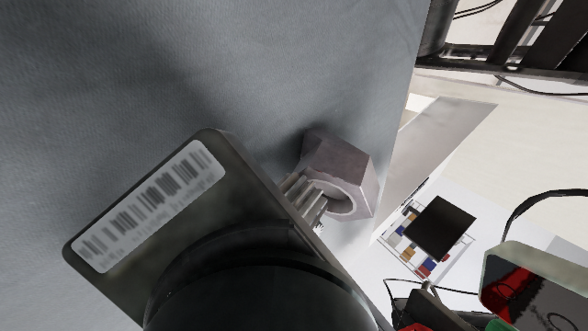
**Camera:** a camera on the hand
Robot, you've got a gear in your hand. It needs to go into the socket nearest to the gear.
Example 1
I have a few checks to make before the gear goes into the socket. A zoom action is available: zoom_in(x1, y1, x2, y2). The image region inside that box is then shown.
zoom_in(220, 70, 390, 240)
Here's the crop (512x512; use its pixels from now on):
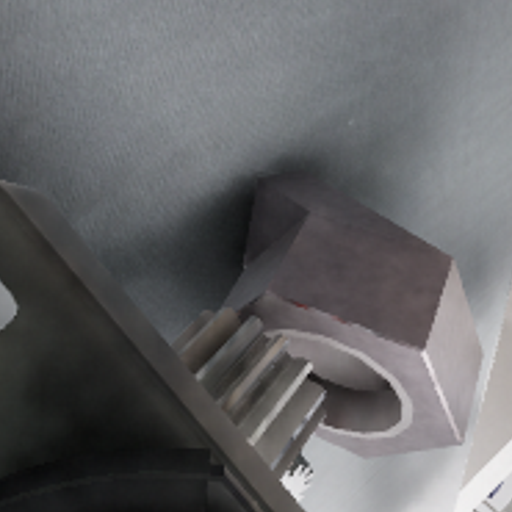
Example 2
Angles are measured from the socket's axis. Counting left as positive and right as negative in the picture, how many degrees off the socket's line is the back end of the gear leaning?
11°
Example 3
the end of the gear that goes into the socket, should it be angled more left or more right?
left
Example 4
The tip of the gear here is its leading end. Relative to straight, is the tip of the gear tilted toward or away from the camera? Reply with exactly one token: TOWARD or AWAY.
AWAY
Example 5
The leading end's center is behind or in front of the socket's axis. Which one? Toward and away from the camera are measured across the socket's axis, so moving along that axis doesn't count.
In front
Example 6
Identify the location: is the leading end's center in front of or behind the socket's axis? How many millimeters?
7 mm in front
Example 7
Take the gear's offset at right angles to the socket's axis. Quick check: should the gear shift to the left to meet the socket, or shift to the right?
It should shift to the right.
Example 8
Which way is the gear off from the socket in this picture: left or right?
left
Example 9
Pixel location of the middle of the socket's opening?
(322, 387)
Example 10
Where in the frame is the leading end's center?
(256, 370)
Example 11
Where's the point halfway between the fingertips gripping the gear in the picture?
(204, 411)
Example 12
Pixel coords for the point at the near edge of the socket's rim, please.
(345, 350)
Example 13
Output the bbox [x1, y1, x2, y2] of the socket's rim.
[251, 336, 402, 433]
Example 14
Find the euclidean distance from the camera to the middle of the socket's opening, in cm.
15.2 cm
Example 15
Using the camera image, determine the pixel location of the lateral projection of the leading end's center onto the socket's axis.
(312, 411)
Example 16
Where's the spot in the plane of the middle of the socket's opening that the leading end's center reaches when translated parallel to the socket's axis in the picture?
(268, 347)
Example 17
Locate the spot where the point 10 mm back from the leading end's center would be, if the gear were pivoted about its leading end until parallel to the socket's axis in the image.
(240, 401)
